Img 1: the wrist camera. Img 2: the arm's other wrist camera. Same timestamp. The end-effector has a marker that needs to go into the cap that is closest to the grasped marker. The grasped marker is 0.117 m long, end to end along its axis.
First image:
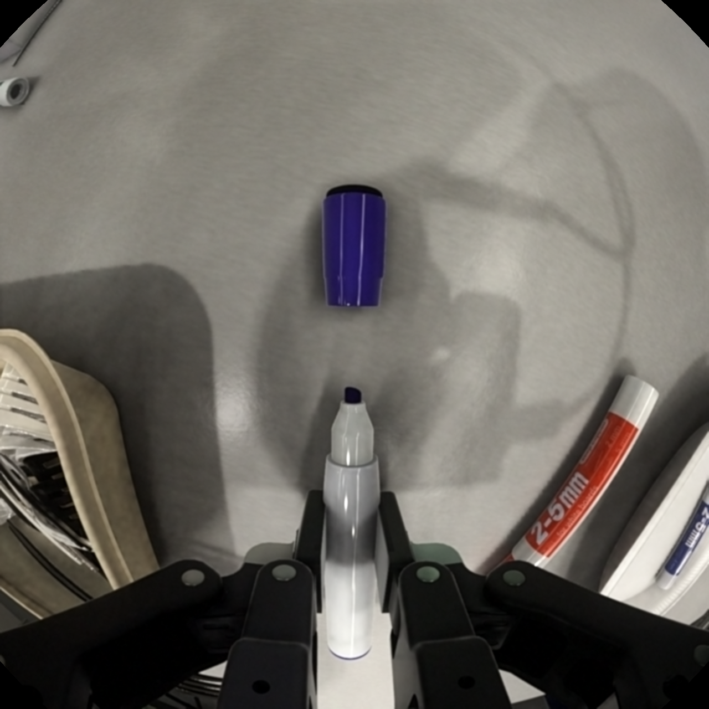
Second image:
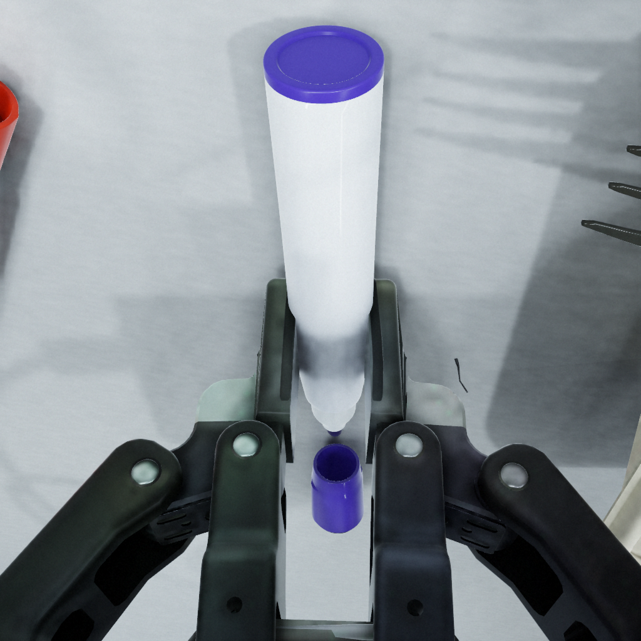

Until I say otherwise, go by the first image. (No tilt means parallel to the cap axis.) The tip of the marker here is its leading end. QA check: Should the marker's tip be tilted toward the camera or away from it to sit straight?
The tip should be tilted 4° toward the camera.
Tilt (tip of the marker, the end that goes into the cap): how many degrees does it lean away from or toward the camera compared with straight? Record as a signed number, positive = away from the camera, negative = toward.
4°
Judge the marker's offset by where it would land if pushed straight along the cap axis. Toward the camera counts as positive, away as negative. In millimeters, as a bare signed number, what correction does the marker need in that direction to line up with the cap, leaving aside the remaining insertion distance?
-3
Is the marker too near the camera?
Yes
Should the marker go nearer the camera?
No
